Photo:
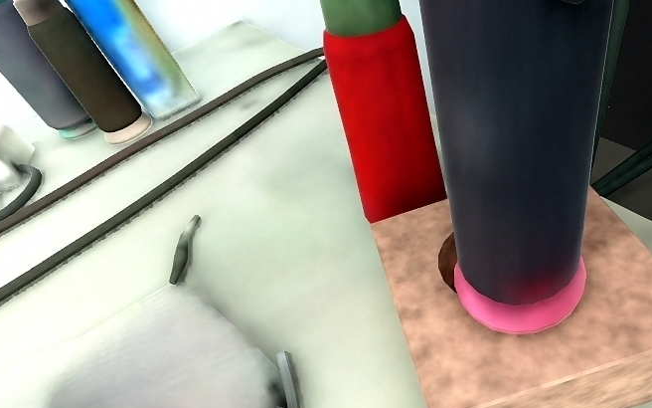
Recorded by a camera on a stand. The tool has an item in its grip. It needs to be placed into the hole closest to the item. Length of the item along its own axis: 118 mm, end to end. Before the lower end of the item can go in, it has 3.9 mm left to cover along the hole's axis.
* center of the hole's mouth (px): (495, 256)
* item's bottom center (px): (517, 279)
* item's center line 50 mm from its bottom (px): (520, 151)
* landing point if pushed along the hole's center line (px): (516, 286)
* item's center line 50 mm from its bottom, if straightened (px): (526, 135)
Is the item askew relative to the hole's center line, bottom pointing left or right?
right
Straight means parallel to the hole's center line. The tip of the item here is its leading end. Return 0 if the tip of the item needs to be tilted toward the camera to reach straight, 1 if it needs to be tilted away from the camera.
0
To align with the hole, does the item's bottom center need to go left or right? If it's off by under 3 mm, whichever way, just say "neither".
left
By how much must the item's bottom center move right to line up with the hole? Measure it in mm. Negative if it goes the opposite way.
-7.3
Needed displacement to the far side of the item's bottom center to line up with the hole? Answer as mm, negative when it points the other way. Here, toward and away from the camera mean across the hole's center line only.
+13.3
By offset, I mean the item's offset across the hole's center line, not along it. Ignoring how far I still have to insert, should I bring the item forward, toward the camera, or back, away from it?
I should bring it back.
